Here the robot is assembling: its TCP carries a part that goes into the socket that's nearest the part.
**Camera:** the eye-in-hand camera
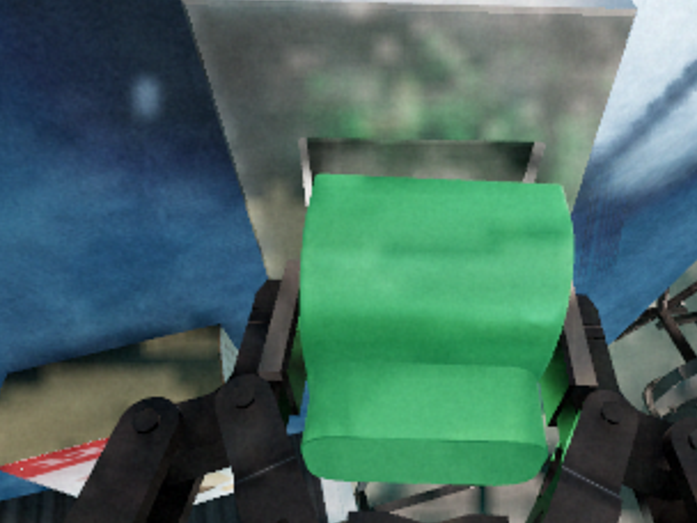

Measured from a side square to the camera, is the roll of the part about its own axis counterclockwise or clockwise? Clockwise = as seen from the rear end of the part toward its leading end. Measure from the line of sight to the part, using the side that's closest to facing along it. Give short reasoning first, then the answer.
Across its leading end, its midline runs from (317, 253) to (536, 262)
Square to the camera, that would run from (318, 257) to (537, 258)
So it's rolled about 3° clockwise
So: clockwise
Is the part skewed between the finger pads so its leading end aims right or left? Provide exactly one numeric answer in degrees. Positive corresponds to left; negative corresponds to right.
0
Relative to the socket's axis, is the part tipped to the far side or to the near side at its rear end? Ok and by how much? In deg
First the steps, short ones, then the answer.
If it were straight, the part would be seen about 47° from end-on
It's seen about 47° from end-on
Its rear end leans 47 - 47 = 0°
So: 0 degrees
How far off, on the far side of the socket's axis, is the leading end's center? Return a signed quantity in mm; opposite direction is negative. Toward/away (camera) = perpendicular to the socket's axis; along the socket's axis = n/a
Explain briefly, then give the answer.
Leading end at (427, 258), socket at (415, 226)
Gap along the axis ≈ 9.2 mm
Pushed straight in, it lands at (427, 237)
Its miss has a component of 10.3 px to the far side
Scale that way ≈ 2.29 px/mm
Offset = 10.3 / 2.29 = 4.5 mm
So: 4.5
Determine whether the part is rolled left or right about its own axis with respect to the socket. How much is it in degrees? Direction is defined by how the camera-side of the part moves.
1 degree right
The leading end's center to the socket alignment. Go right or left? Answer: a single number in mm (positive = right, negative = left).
-3.7
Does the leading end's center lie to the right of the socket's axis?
yes
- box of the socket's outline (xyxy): [286, 137, 545, 292]
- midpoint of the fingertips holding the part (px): (427, 288)
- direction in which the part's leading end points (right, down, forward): [0.01, -0.76, 0.65]
